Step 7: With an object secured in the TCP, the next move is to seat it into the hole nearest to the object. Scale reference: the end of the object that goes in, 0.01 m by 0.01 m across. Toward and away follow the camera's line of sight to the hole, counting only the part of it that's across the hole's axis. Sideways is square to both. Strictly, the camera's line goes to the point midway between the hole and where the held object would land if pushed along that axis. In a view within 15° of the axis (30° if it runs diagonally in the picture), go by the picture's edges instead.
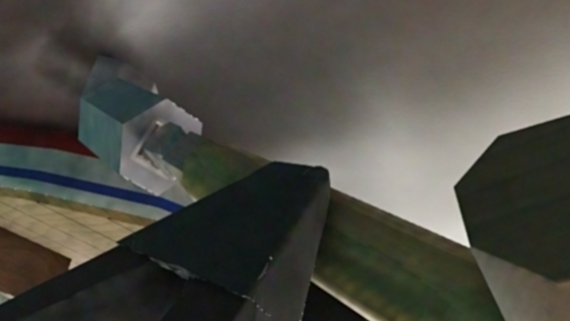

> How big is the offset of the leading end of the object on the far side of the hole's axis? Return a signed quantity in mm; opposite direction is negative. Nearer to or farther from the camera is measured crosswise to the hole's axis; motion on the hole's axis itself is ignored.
-2.5

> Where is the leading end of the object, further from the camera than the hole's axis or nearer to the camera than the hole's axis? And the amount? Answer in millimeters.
Nearer, 2.5 mm

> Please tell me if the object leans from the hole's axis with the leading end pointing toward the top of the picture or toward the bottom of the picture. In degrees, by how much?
Down, 1°

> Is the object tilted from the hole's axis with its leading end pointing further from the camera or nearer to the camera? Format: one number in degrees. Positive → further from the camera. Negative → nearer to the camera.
-1

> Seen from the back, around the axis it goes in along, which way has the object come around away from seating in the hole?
Clockwise

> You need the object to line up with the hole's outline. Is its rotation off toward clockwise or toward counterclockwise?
It's off toward clockwise.
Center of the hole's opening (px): [162, 148]
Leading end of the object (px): [160, 144]
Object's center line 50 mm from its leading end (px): [274, 207]
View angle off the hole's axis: 28°
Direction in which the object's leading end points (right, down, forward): [-0.46, -0.21, 0.86]
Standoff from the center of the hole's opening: 2.9 mm
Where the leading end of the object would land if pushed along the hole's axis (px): [156, 141]
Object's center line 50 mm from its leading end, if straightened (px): [269, 210]
